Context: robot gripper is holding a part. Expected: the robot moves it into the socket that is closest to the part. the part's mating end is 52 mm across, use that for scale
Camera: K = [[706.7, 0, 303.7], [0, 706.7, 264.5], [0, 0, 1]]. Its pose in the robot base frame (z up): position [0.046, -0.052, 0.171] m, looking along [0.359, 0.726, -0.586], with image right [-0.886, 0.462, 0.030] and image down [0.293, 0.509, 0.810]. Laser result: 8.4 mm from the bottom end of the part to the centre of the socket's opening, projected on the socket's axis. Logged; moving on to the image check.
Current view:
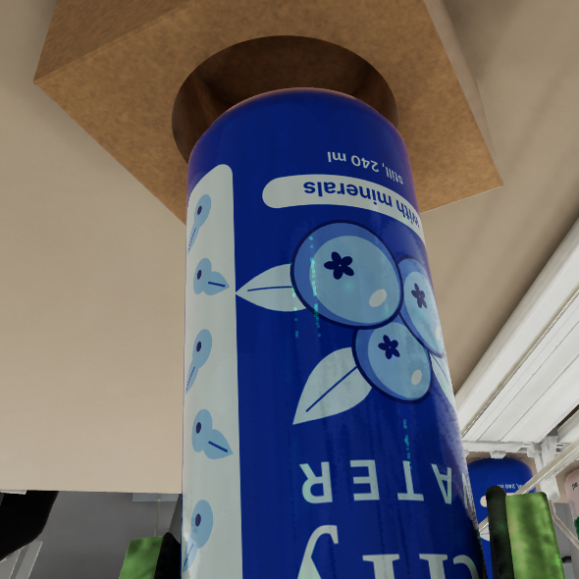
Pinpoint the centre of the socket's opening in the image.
(285, 130)

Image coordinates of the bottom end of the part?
(297, 155)

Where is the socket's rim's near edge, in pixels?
(282, 35)

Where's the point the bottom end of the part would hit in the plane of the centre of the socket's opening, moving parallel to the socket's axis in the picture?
(296, 131)

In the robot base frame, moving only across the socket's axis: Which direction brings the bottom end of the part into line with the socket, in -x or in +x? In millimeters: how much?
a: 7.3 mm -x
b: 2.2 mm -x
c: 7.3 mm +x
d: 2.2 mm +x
d

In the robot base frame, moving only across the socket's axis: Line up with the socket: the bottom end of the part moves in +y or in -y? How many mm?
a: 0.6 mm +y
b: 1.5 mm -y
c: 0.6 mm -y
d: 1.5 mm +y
b

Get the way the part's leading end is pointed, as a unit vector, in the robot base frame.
[-0.01, -0.10, -0.99]

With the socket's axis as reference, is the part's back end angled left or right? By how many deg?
right, 2 degrees

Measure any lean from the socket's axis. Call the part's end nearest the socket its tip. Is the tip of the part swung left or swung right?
It's swung left.

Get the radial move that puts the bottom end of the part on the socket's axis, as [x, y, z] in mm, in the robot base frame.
[2.2, -1.5, 0.0]

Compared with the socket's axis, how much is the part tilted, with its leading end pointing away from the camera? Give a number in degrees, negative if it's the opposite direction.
-5

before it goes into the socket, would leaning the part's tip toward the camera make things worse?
yes

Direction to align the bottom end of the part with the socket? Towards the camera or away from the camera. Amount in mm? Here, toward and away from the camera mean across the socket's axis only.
towards, 0.3 mm

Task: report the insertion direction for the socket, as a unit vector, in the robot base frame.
[0.00, 0.00, -1.00]

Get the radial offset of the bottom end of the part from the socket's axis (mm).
2.7 mm
